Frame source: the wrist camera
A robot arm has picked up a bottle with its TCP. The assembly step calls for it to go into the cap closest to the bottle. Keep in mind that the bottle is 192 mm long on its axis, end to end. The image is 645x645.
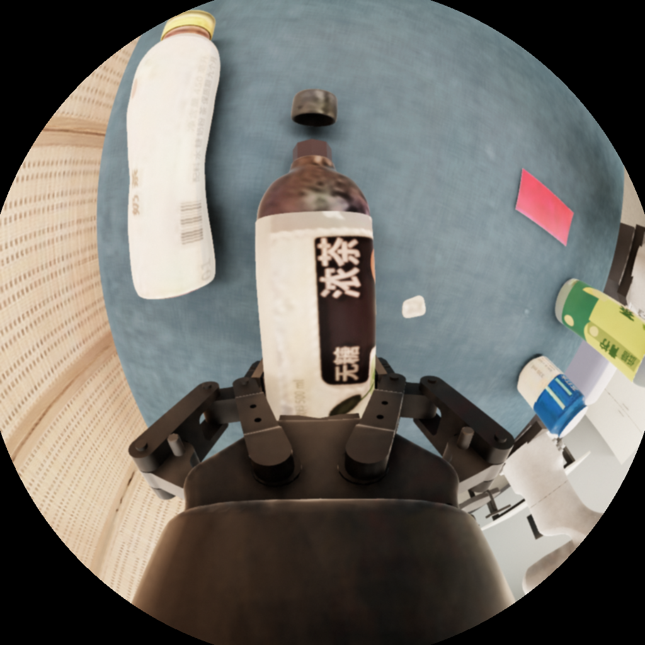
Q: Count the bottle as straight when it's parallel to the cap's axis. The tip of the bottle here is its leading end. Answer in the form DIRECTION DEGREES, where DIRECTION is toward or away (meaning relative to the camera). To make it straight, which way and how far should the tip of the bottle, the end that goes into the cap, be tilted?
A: toward 19.2
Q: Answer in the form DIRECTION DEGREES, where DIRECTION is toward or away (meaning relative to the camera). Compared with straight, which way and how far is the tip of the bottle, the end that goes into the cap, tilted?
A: away 19.2
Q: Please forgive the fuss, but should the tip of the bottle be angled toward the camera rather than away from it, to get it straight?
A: Yes
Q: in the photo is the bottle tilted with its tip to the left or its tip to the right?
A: left
